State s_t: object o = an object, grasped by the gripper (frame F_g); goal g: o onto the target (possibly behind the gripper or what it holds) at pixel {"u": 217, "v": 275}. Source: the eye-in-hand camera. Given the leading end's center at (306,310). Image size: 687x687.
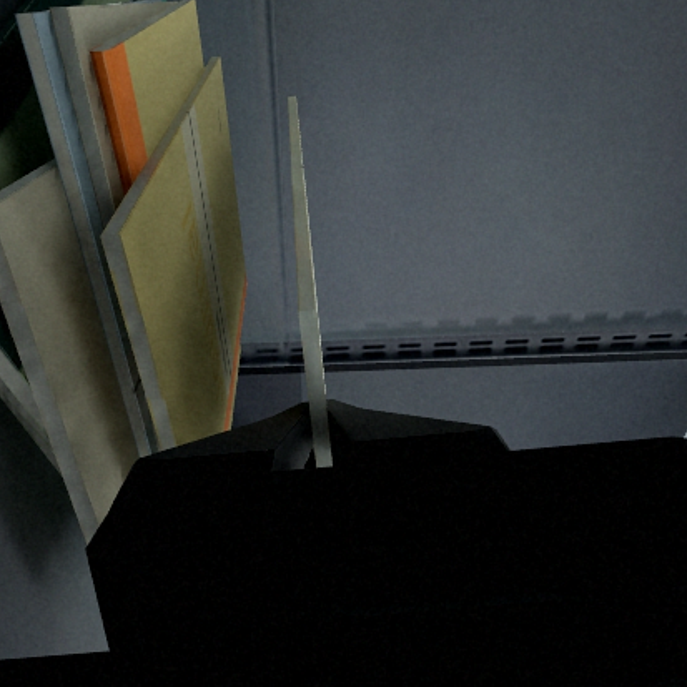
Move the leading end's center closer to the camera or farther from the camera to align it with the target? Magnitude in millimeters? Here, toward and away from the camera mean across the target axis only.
Unclear from this view: somewhere between 18.0 mm closer and 5.0 mm closer. I'd look again from closer, or from another side.

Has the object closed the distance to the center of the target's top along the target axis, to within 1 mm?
No

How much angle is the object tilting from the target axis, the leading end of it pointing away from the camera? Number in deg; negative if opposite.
+0.7

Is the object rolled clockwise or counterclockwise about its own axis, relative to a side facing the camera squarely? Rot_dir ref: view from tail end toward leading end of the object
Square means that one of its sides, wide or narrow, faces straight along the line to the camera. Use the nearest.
Counterclockwise
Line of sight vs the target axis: 80.6°
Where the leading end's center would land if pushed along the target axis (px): (223,313)
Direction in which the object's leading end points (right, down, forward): [-1.00, 0.09, 0.03]

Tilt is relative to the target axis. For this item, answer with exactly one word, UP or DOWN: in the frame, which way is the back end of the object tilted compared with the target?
UP

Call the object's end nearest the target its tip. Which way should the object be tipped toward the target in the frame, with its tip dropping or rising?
rising
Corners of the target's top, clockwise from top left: (220,54), (247,288), (211,576), (121,233)

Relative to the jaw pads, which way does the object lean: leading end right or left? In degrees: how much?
Unclear from this view: somewhere between 109.0° left and 77.0° left. A closer look or another angle would help.

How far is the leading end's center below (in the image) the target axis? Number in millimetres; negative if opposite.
+13.0

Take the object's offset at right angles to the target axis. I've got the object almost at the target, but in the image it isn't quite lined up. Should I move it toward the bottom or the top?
top
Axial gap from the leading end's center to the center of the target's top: 28.6 mm
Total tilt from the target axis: 3.4°
